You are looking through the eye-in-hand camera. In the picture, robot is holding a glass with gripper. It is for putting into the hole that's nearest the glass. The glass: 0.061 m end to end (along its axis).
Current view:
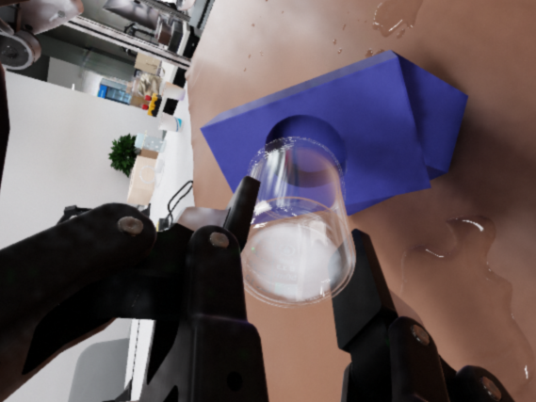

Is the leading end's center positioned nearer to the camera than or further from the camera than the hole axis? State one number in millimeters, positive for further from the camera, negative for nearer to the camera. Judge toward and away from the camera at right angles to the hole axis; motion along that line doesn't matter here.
-0.1

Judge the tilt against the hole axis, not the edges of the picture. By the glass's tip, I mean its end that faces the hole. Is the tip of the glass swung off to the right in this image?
No.

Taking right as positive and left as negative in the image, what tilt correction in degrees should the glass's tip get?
7.9°

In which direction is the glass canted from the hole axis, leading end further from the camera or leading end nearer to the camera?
Further

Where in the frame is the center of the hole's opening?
(306, 155)

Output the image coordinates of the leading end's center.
(297, 182)

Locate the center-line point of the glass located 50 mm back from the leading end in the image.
(296, 249)

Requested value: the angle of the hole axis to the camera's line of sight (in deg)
26.2°

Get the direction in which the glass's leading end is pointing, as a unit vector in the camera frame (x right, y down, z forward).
[0.08, -0.40, 0.91]

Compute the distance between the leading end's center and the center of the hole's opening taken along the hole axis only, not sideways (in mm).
33.5 mm

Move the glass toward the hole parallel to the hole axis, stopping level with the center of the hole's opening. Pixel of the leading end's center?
(306, 155)
